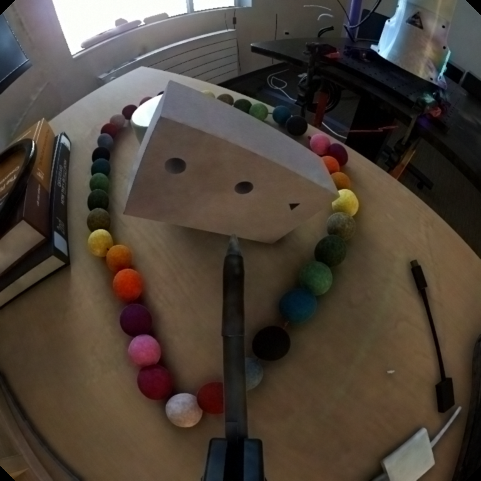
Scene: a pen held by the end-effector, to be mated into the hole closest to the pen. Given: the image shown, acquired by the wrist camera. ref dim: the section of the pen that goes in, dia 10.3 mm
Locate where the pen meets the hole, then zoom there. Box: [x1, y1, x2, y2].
[140, 140, 320, 320]
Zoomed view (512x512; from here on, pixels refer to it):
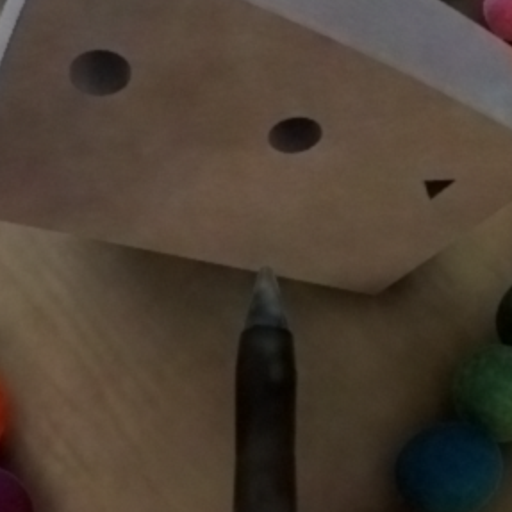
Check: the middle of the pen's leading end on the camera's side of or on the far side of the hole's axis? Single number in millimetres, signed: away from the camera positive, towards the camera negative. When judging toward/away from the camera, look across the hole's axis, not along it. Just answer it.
-1.0
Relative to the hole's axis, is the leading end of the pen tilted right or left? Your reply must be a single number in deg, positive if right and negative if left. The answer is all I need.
7
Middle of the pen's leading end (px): (266, 268)
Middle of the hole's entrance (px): (295, 135)
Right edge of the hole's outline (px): (322, 131)
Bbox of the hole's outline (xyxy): [267, 117, 322, 153]
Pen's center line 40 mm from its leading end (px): (268, 494)
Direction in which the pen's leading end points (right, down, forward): [-0.02, -0.88, 0.47]
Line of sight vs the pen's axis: 60°
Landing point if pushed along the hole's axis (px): (248, 140)
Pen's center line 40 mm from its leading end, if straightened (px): (298, 493)
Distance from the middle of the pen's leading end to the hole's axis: 9.6 mm
